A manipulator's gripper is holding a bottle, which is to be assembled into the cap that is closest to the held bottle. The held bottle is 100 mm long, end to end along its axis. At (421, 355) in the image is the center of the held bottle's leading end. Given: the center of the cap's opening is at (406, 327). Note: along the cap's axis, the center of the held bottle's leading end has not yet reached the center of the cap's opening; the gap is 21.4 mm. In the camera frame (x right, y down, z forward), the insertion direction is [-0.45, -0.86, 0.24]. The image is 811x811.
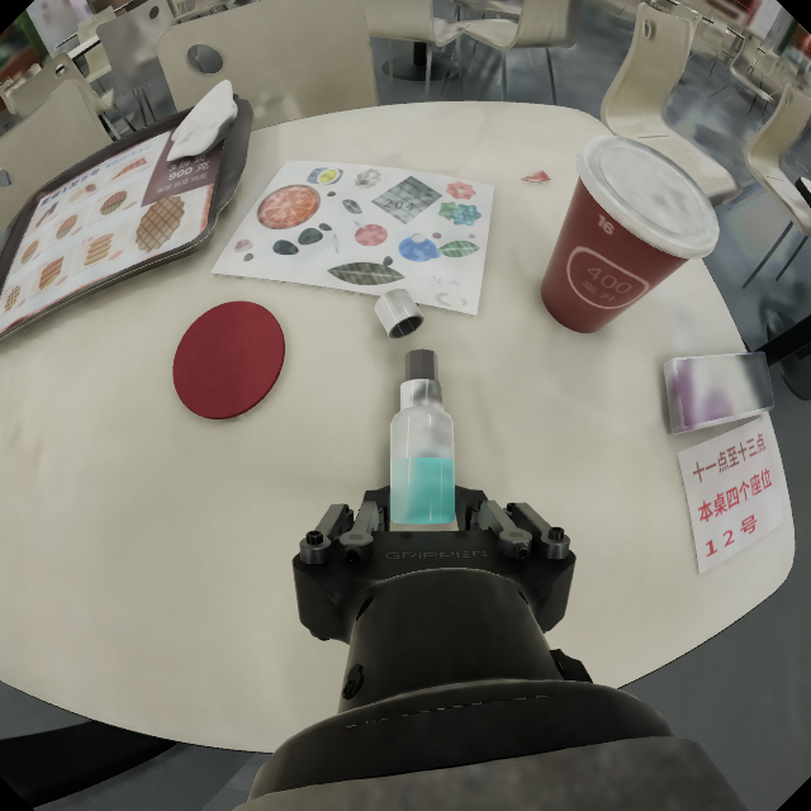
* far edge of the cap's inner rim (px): (409, 332)
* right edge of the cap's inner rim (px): (421, 318)
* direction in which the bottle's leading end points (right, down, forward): [0.00, -0.97, 0.26]
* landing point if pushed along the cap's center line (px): (405, 327)
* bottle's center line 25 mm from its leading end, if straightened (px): (440, 389)
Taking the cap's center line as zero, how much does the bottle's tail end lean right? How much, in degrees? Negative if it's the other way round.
-27
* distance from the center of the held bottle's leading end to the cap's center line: 0.8 mm
